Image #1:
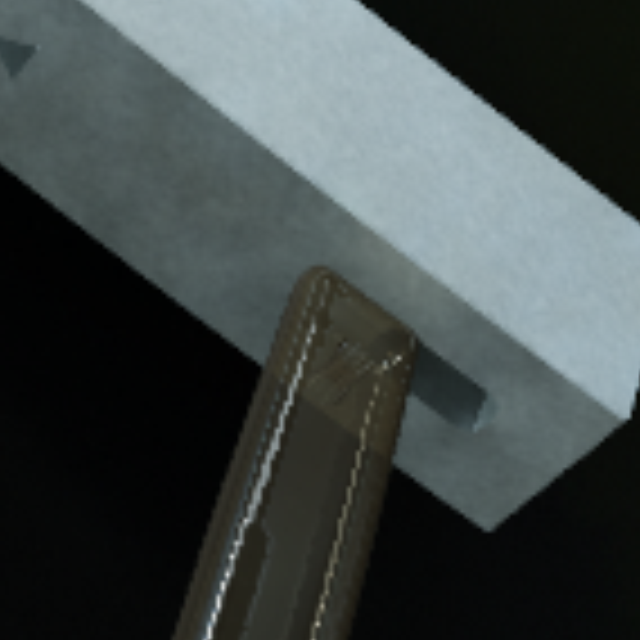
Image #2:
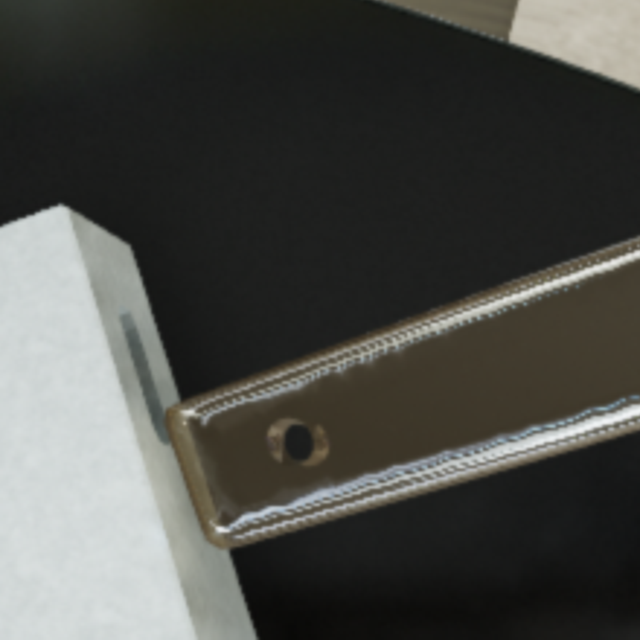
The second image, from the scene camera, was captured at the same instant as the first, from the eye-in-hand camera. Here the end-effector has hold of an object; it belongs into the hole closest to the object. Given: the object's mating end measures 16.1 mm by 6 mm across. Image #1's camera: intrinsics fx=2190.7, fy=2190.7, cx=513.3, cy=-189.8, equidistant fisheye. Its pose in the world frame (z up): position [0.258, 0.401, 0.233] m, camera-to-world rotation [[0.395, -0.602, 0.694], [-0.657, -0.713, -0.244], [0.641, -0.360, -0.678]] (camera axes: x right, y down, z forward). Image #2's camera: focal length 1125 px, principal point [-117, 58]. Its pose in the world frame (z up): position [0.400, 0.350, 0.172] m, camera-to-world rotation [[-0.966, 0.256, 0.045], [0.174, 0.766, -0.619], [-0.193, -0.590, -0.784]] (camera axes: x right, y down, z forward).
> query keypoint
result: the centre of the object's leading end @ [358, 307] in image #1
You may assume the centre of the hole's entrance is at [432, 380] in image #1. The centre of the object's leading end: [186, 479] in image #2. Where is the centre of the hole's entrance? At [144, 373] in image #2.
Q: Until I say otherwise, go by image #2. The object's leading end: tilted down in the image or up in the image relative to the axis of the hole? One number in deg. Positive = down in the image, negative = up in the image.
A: 4

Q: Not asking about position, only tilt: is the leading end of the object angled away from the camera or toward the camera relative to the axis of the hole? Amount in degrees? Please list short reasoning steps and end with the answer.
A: If it were straight, the object would be seen about 77° from end-on
It's seen about 69° from end-on
Its back end leans 77 - 69 = 8° toward the camera, so its leading end points away from the camera
Final answer: 8° away

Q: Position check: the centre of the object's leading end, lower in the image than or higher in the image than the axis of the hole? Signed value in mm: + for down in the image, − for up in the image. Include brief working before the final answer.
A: Leading end at [186, 479], hole at [144, 373]
Gap along the axis ≈ 1.9 mm
Pushed straight in, it lands at [170, 483]
Its miss has a component of 113.3 px down in the image
Scale that way ≈ 9.14 px/mm
Offset = 113.3 / 9.14 = 12.4 mm
Final answer: 12.4

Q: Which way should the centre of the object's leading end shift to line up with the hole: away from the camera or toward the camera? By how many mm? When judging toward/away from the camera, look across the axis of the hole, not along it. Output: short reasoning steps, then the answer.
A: Image #2: leading end at [186, 479], hole at [144, 373]
Image #1: leading end at [358, 307], hole at [432, 380]
Let g be the gap along the axis, d the offset away from image #2's camera, and s the offset downward in image #2
s ≈ 12.4 mm
In image #2 it looks 0.5 mm out along the axis: 0.97 g + 0.24 d - 0.01 s = 0.5
In image #1 it looks -4.7 mm out along the axis: 0.66 g + 0.73 d - 0.19 s = -4.7
Solving: g = 1.9 mm, d = -4.9 mm
Final answer: 4.9 mm away
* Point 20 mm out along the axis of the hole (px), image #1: [389, 492]
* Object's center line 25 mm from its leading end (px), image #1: [322, 436]
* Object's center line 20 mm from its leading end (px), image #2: [356, 422]
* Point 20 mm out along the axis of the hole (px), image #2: [307, 323]
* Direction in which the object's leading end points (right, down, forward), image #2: [-0.78, 0.46, 0.43]
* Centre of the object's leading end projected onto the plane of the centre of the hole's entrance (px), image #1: [362, 297]

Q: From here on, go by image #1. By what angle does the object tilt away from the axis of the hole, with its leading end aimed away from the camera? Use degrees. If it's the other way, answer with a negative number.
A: 6
